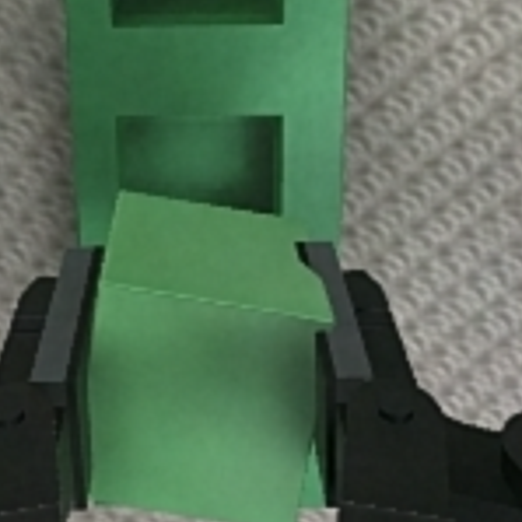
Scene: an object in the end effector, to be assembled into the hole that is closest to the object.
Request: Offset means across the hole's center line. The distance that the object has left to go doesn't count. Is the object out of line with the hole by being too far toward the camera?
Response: No
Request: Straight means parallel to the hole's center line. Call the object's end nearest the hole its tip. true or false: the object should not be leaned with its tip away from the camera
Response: true
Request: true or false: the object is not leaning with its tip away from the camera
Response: false
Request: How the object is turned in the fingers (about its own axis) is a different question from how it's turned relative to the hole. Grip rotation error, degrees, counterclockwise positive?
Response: -11°
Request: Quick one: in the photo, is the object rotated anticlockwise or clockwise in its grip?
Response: It's rotated clockwise in its grip.
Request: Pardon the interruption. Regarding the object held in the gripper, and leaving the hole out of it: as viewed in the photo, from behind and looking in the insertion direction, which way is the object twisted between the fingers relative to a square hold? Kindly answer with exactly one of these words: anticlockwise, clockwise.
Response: clockwise
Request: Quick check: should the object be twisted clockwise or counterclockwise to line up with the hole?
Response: counterclockwise
